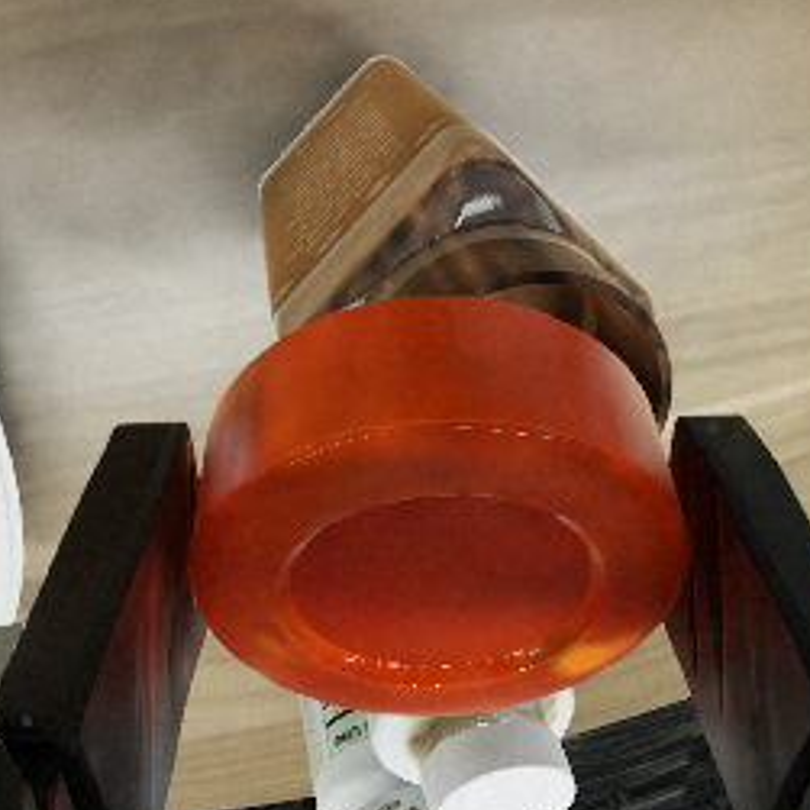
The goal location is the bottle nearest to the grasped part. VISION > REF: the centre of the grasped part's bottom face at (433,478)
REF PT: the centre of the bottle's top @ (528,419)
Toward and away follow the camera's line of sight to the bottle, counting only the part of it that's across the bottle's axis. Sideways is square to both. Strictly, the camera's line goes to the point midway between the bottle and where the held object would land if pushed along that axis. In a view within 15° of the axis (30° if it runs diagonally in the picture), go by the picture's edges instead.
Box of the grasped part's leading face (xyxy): [205, 292, 654, 607]
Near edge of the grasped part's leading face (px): (332,310)
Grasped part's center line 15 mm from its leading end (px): (443,603)
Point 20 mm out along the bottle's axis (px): (590,522)
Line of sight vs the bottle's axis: 37°
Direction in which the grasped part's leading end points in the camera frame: [-0.06, -0.52, 0.85]
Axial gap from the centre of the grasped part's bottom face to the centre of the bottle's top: 14 mm
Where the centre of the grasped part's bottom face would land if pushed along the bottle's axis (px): (406,405)
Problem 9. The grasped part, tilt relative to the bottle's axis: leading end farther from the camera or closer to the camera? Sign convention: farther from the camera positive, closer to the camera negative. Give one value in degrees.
-7
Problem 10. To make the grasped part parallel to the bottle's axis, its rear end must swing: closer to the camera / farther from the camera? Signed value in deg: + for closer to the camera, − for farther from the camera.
7
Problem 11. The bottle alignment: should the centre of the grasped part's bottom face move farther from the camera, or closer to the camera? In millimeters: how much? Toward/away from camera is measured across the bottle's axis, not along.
Farther, 9 mm
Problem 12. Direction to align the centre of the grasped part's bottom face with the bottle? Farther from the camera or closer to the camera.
Farther
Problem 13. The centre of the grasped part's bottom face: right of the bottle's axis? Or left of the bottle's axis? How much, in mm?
Left, 12 mm
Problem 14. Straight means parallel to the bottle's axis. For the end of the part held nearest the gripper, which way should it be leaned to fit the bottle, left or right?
right
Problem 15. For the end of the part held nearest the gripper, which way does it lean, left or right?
left
